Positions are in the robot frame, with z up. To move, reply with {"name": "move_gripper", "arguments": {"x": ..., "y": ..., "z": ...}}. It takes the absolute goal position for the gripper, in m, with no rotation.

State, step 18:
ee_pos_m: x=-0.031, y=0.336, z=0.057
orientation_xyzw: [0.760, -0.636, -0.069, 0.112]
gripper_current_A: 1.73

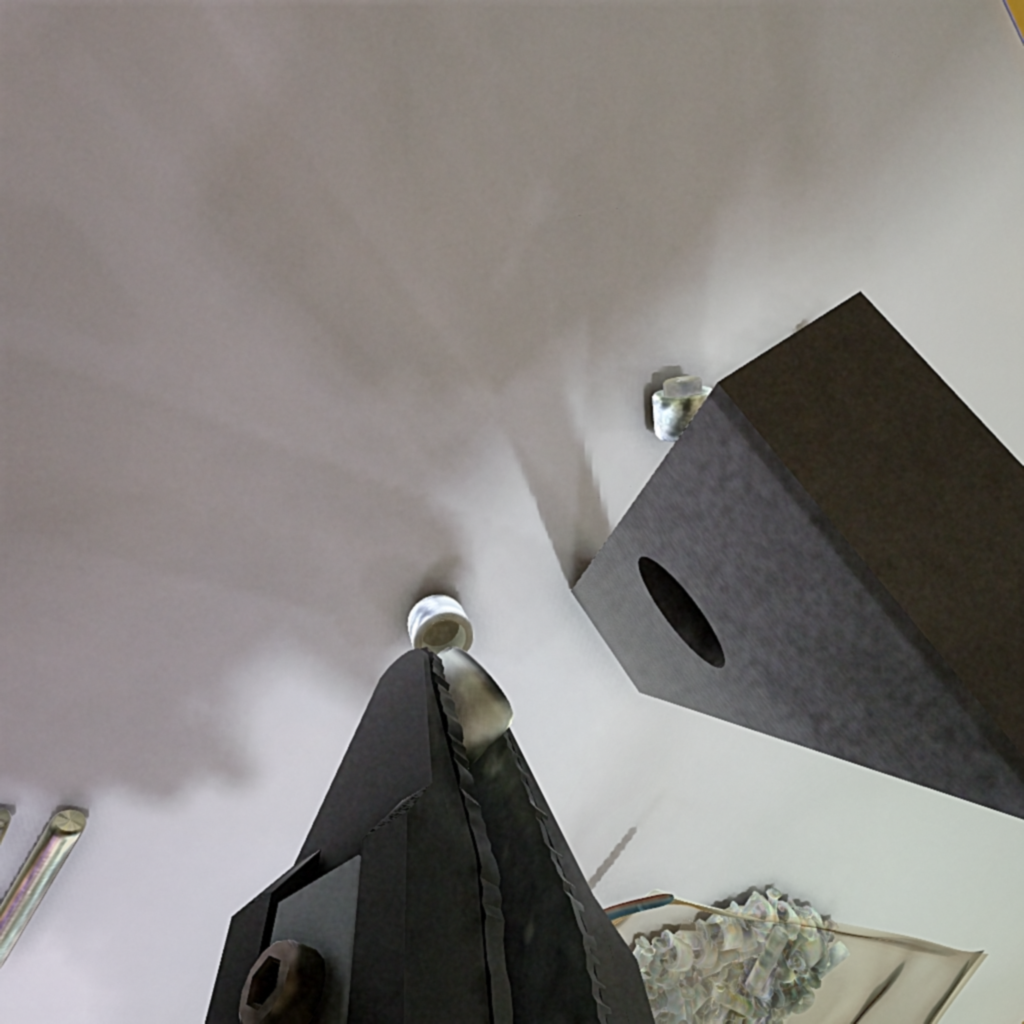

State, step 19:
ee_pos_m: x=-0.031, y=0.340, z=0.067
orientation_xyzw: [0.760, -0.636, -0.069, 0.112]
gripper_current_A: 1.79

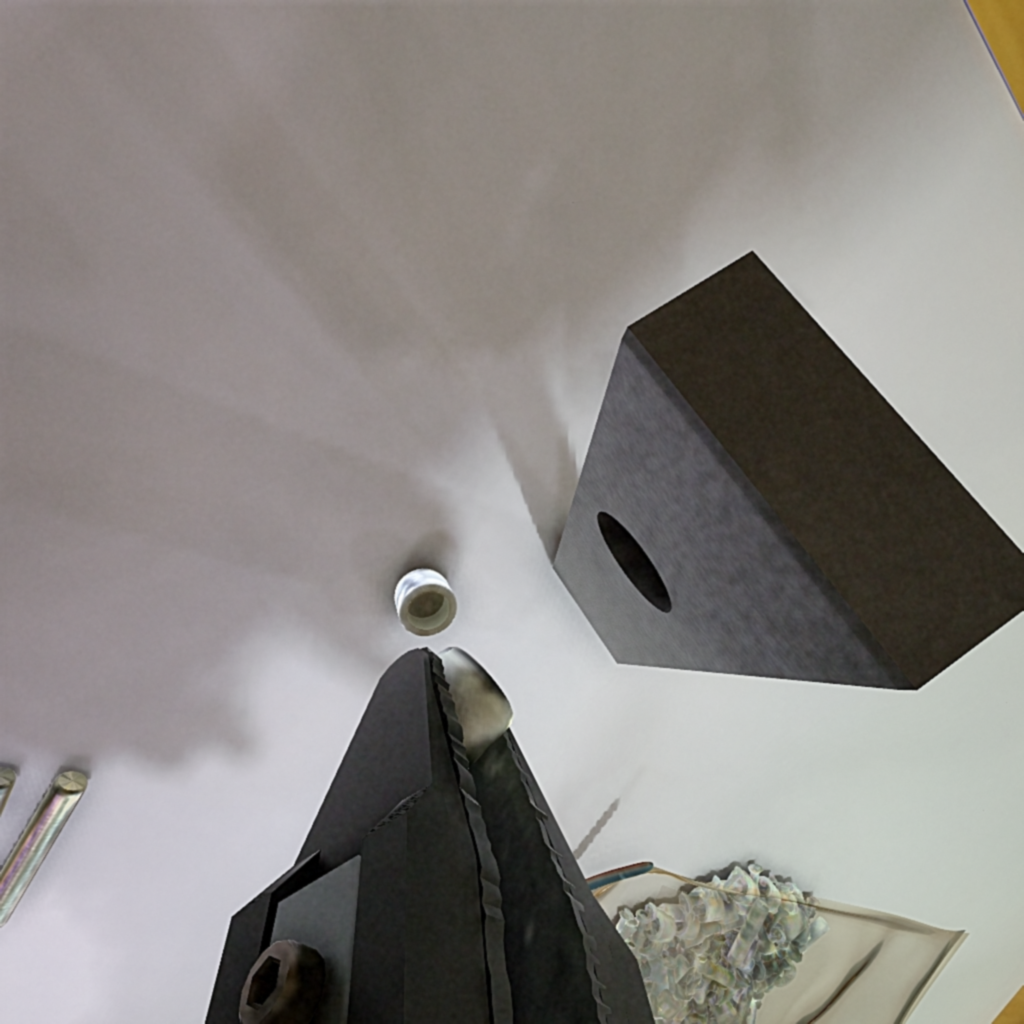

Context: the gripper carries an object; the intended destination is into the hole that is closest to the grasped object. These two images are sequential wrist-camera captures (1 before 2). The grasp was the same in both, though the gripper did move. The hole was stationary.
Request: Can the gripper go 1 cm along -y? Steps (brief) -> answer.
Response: Now at x=-0.031, y=0.340, z=0.067
Move by x=0.000, y=-0.010, z=0.000
x: -0.031 + 0.000 = -0.031
y: 0.340 - 0.010 = 0.330
z: 0.067 + 0.000 = 0.067
Answer: {"name": "move_gripper", "arguments": {"x": -0.031, "y": 0.330, "z": 0.067}}
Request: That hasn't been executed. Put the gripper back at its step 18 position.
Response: {"name": "move_gripper", "arguments": {"x": -0.031, "y": 0.336, "z": 0.057}}
